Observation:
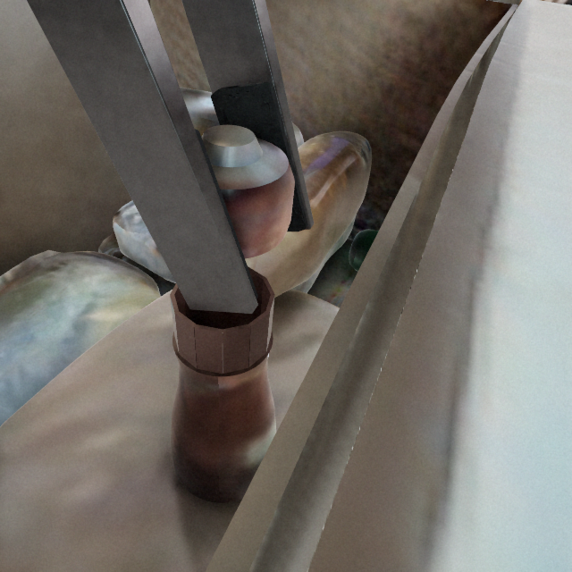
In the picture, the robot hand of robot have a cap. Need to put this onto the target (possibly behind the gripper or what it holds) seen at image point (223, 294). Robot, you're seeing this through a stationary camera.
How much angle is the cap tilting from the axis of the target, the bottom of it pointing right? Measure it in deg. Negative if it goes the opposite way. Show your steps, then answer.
Bottom at (230, 223)
30 mm back along its center line: (229, 136)
If it were straight, that would be at (230, 135)
The difference has a component of 1.2 px left
At about 3.5 px/mm, that's 1.2 / 3.5 = 0.3 mm
Its back end leans asin(0.3 / 30) = 1° that way, so its bottom points right
So: 1

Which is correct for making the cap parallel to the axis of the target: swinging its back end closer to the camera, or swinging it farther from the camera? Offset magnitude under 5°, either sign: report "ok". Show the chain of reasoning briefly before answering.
If it were straight, the cap would be seen about 57° from end-on
It's seen about 56° from end-on
Its back end leans 57 - 56 = 1° closer to the camera, so its bottom points farther from the camera
So: ok

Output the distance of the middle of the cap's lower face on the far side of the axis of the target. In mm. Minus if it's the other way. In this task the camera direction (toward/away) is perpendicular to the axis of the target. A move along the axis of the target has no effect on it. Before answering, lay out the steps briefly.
Bottom at (230, 223), target at (223, 294)
Gap along the axis ≈ 18.7 mm
Pushed straight on, it lands at (229, 267)
Its miss has a component of 26.9 px farther from the camera
Scale that way ≈ 1.86 px/mm
Offset = 26.9 / 1.86 = 14.5 mm
So: 14.5

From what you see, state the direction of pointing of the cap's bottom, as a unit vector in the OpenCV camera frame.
[-0.08, 0.74, 0.67]

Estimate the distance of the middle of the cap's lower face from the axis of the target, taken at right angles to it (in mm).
14.6 mm
